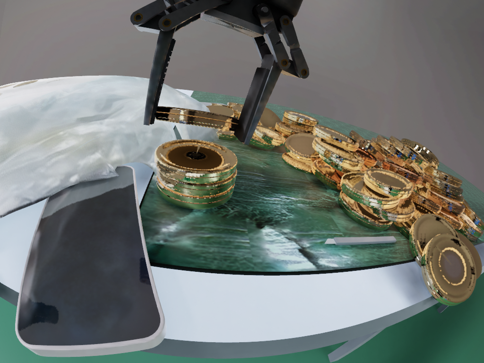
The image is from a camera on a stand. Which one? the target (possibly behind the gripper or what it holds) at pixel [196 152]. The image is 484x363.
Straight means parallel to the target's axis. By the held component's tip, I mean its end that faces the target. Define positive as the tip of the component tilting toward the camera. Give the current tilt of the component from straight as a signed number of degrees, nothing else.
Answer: 14
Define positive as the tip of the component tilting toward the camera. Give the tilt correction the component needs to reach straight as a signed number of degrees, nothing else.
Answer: -14
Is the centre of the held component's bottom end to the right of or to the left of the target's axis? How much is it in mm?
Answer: 4.0 mm left
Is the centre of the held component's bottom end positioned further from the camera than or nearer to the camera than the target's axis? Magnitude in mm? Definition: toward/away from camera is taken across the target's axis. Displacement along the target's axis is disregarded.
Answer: Hard to tell from this view: probably between 1.0 mm nearer and 9.0 mm further. I'd look again from closer, or from another side.
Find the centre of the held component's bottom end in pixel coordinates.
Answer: [195, 124]
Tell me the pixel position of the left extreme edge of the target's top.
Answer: [155, 148]
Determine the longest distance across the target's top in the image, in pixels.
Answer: 82
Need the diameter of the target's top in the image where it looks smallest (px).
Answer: 32
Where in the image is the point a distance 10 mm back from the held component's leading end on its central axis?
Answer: [197, 113]
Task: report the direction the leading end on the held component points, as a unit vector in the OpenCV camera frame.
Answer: [-0.18, 0.95, 0.24]
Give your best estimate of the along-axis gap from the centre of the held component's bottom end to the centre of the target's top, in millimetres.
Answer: 23.3
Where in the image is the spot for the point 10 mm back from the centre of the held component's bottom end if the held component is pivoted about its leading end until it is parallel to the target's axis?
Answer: [196, 113]
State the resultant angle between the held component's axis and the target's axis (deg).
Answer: 14
